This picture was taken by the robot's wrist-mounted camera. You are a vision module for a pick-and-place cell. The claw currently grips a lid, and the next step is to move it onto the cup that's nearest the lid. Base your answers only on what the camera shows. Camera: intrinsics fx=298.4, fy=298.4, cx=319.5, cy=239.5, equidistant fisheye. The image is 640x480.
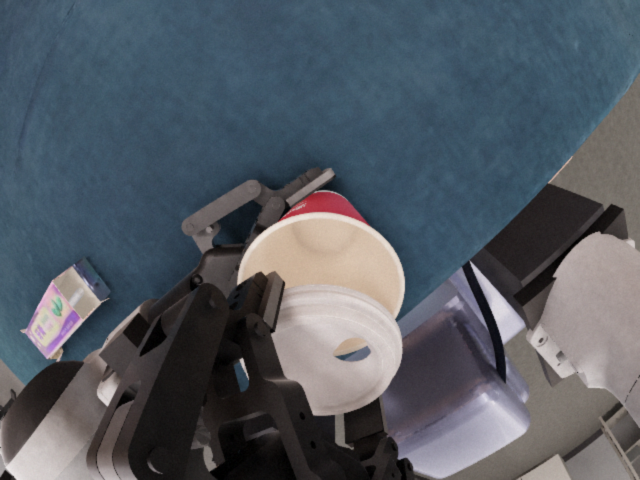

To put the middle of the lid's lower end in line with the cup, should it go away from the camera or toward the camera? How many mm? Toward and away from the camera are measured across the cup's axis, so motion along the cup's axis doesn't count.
31.2 mm toward
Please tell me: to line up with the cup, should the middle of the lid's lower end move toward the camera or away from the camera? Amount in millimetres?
31.2 mm toward
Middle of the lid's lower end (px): (319, 353)
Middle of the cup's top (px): (320, 296)
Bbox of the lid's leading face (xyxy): [238, 284, 401, 401]
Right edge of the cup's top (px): (404, 298)
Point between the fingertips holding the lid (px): (318, 339)
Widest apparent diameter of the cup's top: 168 px
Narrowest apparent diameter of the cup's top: 143 px
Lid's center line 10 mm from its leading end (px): (319, 367)
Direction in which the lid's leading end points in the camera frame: [0.03, -0.38, 0.92]
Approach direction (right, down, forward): [0.03, -0.36, 0.93]
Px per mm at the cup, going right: 2.2
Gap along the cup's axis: 5.3 mm
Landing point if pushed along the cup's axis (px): (320, 346)
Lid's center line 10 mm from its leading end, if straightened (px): (319, 367)
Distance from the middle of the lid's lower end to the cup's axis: 31.2 mm
